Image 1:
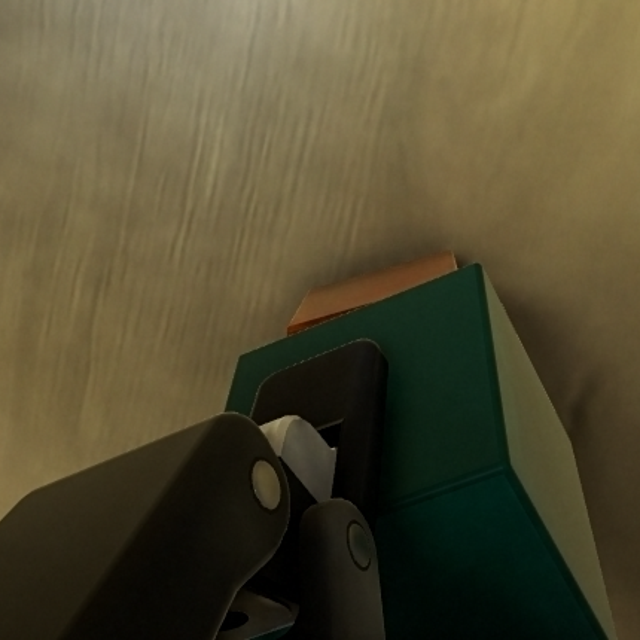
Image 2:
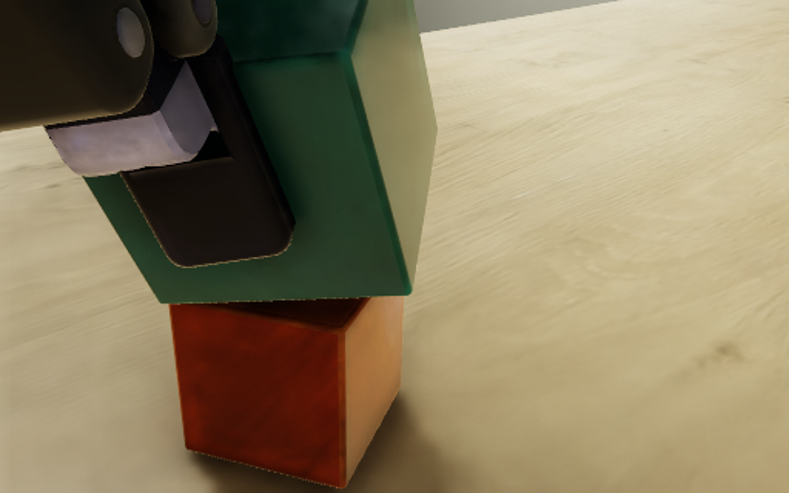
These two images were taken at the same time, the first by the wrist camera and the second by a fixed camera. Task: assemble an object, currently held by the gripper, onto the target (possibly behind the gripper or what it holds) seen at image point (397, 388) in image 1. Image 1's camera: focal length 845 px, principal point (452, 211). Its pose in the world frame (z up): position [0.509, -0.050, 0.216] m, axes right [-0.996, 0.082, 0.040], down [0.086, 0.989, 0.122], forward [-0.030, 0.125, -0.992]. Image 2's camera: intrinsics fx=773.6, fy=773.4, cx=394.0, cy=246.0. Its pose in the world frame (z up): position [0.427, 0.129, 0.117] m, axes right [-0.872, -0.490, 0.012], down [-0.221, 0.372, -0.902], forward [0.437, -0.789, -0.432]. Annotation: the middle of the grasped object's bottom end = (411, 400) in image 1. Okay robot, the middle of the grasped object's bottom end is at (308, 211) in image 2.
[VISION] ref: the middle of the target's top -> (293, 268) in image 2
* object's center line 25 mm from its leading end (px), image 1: (411, 498)
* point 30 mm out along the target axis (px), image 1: (393, 443)
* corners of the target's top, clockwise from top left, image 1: (283, 328), (460, 277), (508, 447), (336, 496)
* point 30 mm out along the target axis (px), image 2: (286, 134)
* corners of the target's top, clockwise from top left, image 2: (162, 295), (254, 221), (407, 245), (343, 330)
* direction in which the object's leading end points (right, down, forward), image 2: [0.19, 0.70, 0.68]
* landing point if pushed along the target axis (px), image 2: (311, 269)
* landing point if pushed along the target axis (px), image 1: (412, 378)
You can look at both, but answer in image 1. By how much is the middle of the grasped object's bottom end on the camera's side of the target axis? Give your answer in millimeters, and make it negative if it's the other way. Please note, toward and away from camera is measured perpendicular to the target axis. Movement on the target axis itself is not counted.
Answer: 2.3
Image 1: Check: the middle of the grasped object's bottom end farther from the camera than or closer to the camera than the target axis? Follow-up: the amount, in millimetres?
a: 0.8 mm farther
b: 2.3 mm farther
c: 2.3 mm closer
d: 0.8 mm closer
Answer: c
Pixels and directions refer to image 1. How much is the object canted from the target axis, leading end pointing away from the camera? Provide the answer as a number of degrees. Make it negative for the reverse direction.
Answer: -22
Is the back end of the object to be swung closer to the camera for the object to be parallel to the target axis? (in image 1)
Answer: yes
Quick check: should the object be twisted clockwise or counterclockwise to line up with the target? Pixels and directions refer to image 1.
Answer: clockwise
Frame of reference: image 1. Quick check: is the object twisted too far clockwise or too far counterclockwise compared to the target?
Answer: counterclockwise
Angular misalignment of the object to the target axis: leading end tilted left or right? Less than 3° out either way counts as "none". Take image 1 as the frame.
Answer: none
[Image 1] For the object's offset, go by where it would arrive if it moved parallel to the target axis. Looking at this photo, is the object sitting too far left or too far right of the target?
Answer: It's sitting too far right.
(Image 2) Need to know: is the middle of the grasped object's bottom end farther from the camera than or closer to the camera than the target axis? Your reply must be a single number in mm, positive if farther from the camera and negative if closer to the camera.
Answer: -0.5
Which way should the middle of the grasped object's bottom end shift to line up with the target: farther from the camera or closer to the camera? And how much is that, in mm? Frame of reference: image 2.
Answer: 0.5 mm farther
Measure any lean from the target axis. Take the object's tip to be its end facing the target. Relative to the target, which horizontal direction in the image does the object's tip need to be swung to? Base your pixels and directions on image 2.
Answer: Left
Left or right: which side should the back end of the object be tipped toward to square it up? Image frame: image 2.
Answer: Right
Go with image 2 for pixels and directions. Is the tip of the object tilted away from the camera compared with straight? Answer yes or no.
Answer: yes
